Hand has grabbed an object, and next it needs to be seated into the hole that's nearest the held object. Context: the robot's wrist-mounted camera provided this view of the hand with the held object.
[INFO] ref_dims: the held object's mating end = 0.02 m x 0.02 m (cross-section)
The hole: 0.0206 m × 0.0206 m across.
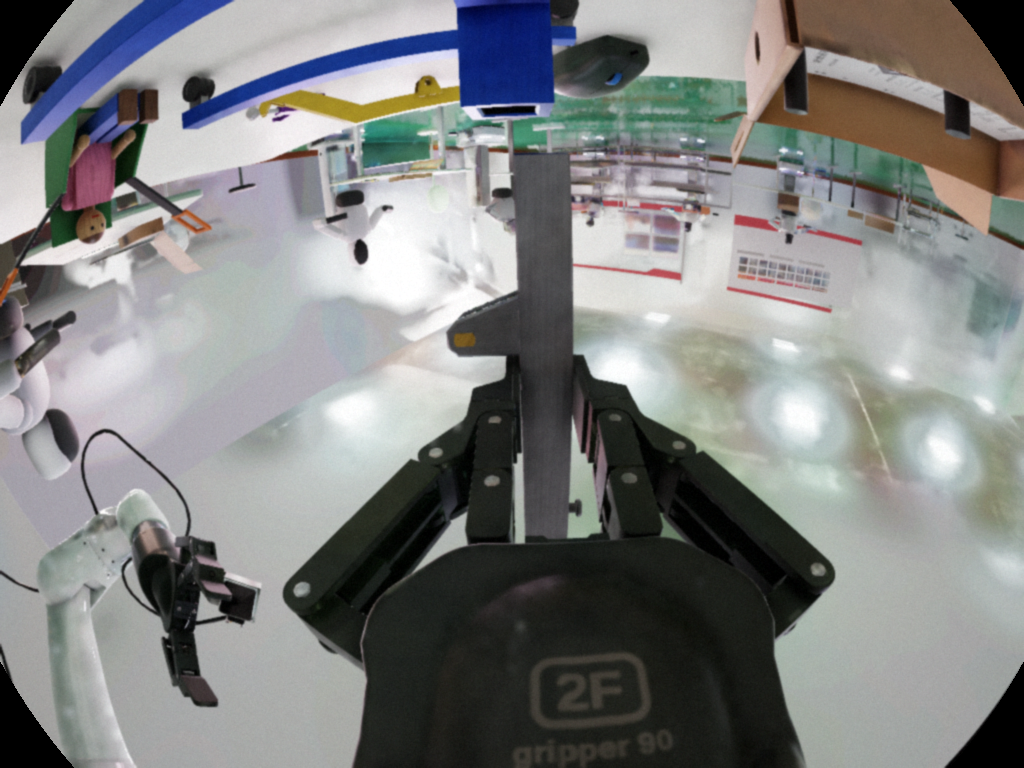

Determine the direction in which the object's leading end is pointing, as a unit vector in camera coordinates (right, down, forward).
[-0.04, -0.94, -0.34]

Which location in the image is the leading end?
[540, 158]

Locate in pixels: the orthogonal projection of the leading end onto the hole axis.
[511, 159]

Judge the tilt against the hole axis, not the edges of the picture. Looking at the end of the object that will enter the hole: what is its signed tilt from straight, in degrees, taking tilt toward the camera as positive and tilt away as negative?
-9°

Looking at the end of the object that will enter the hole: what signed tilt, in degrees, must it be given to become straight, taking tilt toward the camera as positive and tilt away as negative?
9°

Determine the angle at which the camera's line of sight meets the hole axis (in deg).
80 degrees

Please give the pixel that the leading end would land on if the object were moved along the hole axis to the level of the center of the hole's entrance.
[538, 109]

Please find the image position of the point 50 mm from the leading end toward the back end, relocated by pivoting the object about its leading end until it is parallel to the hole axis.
[542, 284]

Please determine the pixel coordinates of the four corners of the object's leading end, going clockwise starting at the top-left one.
[512, 153], [570, 152], [564, 163], [513, 163]

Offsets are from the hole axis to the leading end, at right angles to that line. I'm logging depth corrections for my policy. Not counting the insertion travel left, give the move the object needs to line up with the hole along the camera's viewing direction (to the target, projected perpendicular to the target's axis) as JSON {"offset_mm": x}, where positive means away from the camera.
{"offset_mm": 3.6}

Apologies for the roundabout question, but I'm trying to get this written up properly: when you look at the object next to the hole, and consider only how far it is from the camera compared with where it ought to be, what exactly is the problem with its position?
It's too close to the camera

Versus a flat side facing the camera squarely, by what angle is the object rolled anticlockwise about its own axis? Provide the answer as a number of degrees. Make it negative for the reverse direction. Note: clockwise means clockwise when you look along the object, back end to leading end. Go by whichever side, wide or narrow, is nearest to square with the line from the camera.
-3

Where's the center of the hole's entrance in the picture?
[509, 111]

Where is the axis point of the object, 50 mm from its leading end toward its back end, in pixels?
[544, 287]

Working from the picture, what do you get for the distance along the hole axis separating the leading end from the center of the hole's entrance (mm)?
19.4 mm

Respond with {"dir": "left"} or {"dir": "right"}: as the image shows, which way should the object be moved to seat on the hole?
{"dir": "left"}

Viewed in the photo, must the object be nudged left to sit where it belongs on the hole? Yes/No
Yes

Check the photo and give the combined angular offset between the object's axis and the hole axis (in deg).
9 degrees
